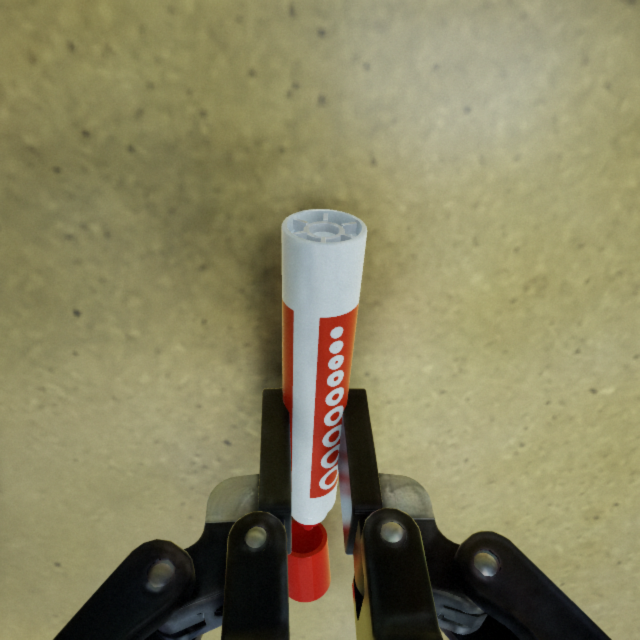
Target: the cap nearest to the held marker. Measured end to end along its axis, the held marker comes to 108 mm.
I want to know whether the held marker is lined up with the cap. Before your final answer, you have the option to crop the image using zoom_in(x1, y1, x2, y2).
zoom_in(220, 430, 400, 610)
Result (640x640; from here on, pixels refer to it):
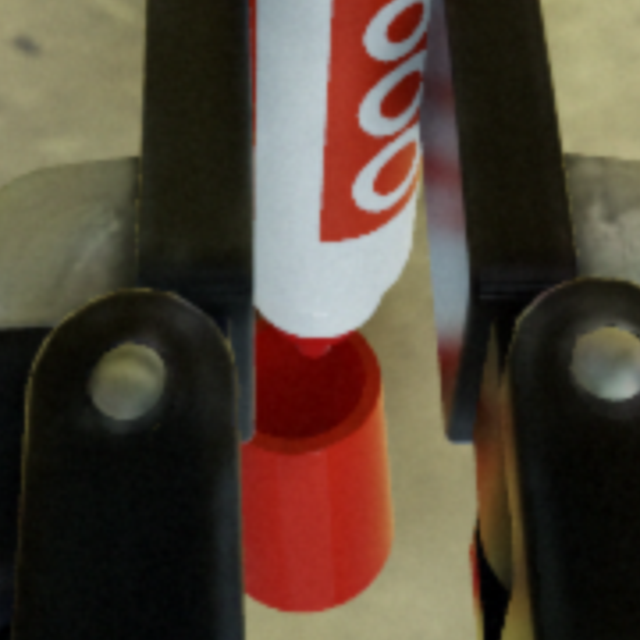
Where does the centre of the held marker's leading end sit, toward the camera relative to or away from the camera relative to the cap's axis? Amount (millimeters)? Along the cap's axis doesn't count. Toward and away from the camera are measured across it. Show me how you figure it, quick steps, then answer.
Leading end at (312, 342), cap at (296, 378)
Gap along the axis ≈ 8.6 mm
Pushed straight in, it lands at (316, 403)
Its miss has a component of 26.0 px toward the camera
Scale that way ≈ 8.93 px/mm
Offset = 26.0 / 8.93 = 2.9 mm
=> 2.9 mm toward
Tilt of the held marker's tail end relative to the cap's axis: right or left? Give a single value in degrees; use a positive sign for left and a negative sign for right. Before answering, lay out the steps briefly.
Leading end at (312, 342)
30 mm back along its center line: (324, 130)
If it were straight, that would be at (299, 101)
The difference has a component of 22.6 px right
At about 11.87 px/mm, that's 22.6 / 11.87 = 1.9 mm
Its tail end leans asin(1.9 / 30) = 4° that way, so its leading end points left
=> -4
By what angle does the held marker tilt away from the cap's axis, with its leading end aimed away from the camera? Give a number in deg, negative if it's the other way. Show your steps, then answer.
If it were straight, the held marker would be seen about 39° from end-on
It's seen about 33° from end-on
Its tail end leans 39 - 33 = 6° toward the camera, so its leading end points away from the camera
=> 6
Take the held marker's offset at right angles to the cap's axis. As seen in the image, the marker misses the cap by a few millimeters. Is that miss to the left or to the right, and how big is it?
To the right, 1.8 mm
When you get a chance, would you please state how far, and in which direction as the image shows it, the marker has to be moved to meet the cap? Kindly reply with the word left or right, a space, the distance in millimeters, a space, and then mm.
left 1.8 mm
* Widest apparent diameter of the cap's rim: 138 px
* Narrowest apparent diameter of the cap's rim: 115 px
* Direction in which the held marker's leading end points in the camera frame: [-0.05, 0.82, 0.57]
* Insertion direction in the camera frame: [0.03, 0.88, 0.48]
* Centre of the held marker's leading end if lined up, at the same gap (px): (292, 317)
